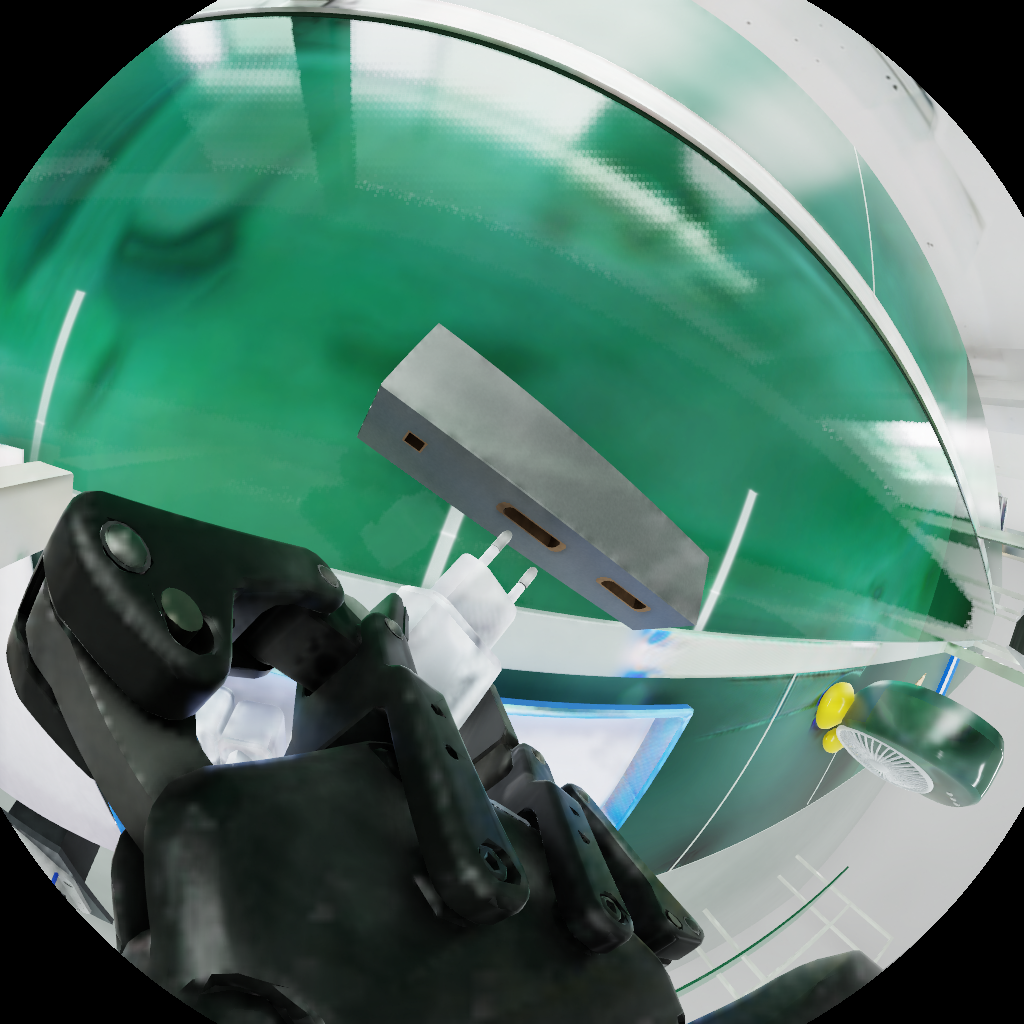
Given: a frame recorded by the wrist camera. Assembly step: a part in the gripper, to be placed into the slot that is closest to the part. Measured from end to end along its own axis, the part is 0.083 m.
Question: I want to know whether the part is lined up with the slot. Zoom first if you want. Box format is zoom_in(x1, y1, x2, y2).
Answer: zoom_in(330, 440, 670, 780)
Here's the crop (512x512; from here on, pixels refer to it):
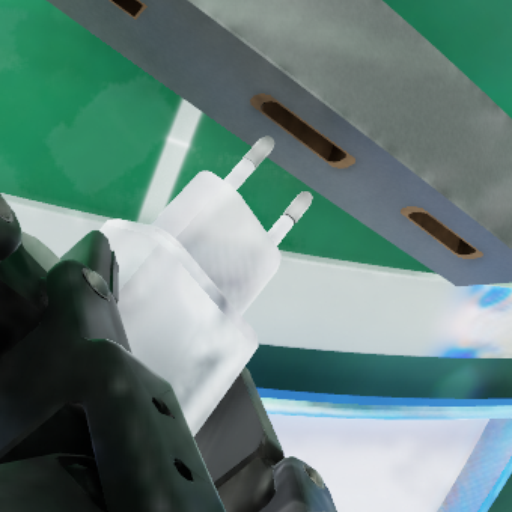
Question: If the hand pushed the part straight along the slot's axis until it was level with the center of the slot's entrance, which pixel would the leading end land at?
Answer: (305, 133)
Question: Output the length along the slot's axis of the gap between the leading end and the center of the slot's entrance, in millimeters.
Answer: 10.3 mm
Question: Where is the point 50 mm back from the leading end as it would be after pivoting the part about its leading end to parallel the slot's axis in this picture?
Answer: (205, 352)
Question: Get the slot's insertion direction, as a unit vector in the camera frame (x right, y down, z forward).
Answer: [0.38, -0.79, 0.49]
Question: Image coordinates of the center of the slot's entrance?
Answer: (304, 132)
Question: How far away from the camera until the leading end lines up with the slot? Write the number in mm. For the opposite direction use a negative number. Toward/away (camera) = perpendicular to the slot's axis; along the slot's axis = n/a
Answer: -0.3
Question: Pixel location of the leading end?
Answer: (290, 166)
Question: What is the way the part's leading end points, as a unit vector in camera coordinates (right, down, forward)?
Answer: [0.57, -0.62, 0.53]
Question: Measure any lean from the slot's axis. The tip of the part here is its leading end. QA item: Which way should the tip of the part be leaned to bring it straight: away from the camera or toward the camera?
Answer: The tip should be leaned 5° toward the camera.
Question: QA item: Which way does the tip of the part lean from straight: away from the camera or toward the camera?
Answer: The tip leans 5° away from the camera.
